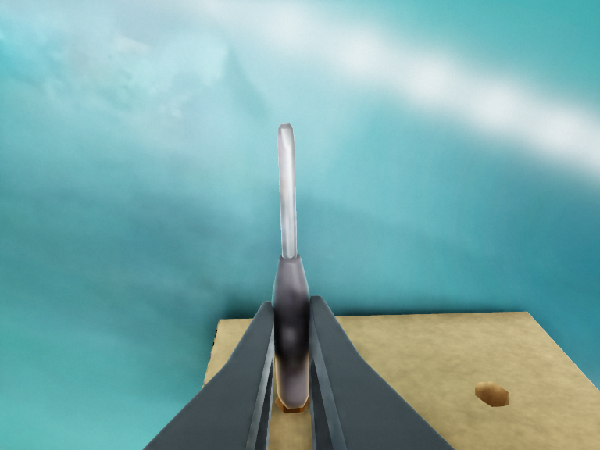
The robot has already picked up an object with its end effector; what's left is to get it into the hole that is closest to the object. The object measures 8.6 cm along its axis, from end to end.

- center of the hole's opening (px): [292, 399]
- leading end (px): [294, 398]
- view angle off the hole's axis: 43°
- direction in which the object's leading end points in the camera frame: [0.01, 0.88, 0.48]
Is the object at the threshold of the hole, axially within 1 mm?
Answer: yes
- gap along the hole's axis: 0.6 mm
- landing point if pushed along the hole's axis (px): [294, 400]
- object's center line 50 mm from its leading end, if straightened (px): [291, 257]
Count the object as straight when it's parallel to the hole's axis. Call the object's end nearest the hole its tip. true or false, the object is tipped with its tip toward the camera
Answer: false
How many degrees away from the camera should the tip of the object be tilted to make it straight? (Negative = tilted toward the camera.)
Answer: -5°
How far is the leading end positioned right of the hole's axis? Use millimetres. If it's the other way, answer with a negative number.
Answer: 0.5
